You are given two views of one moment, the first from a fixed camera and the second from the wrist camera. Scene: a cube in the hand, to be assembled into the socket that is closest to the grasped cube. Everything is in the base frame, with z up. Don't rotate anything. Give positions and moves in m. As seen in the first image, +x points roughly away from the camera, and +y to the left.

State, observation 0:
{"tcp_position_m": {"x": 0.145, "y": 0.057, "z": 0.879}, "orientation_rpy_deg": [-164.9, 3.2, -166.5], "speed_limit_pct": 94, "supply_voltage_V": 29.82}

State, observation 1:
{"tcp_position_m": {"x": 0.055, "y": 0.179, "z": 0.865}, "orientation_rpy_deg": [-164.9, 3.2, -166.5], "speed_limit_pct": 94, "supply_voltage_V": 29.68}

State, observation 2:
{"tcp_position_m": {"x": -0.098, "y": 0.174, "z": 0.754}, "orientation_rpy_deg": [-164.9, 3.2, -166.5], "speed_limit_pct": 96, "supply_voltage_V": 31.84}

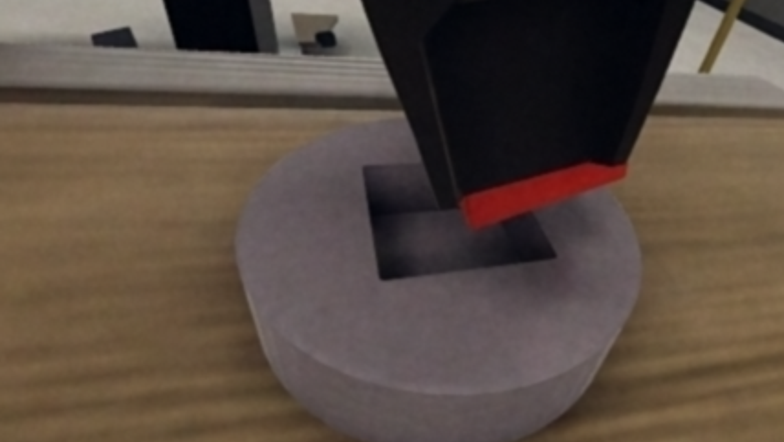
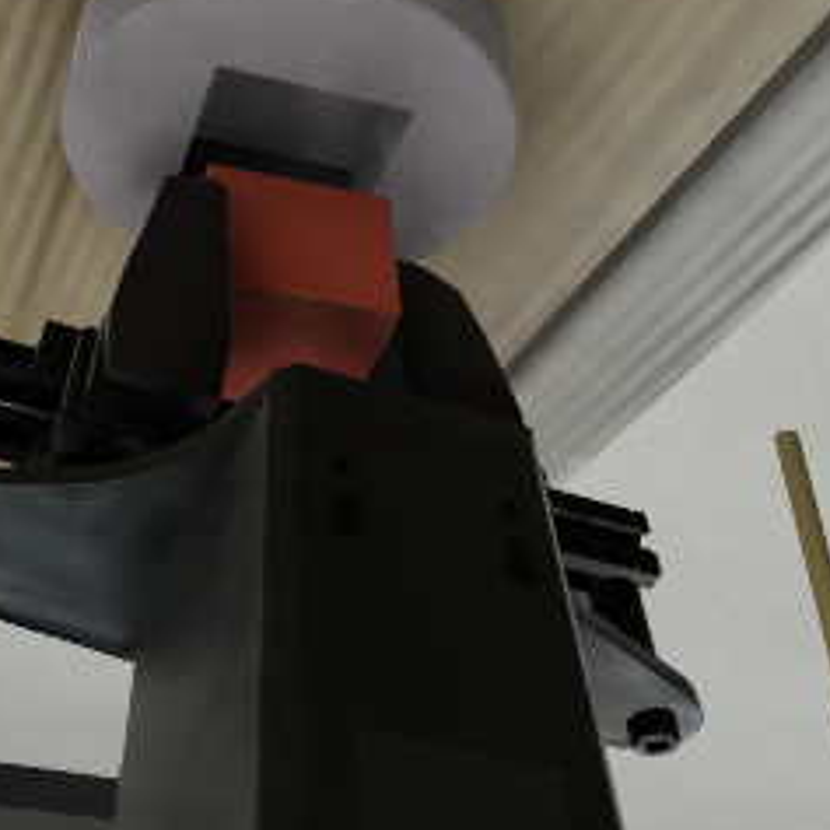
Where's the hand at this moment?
{"x": -0.098, "y": 0.174, "z": 0.754}
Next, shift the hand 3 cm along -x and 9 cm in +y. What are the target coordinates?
{"x": -0.128, "y": 0.264, "z": 0.754}
